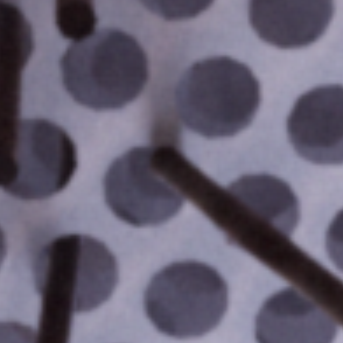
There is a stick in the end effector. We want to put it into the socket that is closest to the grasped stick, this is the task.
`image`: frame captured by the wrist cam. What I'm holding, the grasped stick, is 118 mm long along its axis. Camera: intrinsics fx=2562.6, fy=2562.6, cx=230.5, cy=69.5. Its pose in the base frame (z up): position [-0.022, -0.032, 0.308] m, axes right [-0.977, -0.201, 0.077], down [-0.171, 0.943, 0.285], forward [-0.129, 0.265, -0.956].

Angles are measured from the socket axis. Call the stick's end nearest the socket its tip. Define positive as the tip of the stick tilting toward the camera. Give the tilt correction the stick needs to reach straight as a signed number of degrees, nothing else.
6
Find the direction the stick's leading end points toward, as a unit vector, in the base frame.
[0.16, 0.16, -0.97]
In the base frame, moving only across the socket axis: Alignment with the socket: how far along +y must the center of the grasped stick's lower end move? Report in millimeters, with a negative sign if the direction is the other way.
2.9
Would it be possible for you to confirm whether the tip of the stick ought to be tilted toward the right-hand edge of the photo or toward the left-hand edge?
It ought to be tilted toward the right-hand edge.
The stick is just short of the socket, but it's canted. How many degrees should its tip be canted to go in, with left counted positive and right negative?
-12°
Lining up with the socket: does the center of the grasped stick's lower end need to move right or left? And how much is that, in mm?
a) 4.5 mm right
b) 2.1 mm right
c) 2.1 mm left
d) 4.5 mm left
c
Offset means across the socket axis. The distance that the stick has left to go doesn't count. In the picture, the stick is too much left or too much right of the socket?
Too much right
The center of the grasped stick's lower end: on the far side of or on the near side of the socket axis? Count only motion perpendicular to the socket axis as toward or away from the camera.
near side
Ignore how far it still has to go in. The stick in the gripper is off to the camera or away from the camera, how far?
To the camera, 2.3 mm.
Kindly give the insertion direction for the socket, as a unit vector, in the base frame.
[0.00, 0.00, -1.00]
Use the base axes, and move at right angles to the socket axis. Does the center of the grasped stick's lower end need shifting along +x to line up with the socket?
yes
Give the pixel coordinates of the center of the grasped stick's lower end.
(165, 162)
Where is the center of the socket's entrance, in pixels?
(146, 186)
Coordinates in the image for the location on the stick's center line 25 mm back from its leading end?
(236, 218)
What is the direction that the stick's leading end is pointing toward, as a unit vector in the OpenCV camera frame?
[-0.26, -0.15, 0.95]
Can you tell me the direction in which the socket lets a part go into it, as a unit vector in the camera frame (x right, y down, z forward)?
[-0.08, -0.28, 0.96]
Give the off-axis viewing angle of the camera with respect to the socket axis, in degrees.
19
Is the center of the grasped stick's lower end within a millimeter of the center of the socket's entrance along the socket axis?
yes
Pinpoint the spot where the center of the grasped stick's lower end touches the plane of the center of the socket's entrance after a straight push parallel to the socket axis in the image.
(165, 159)
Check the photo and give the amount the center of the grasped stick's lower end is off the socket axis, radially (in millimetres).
3.2
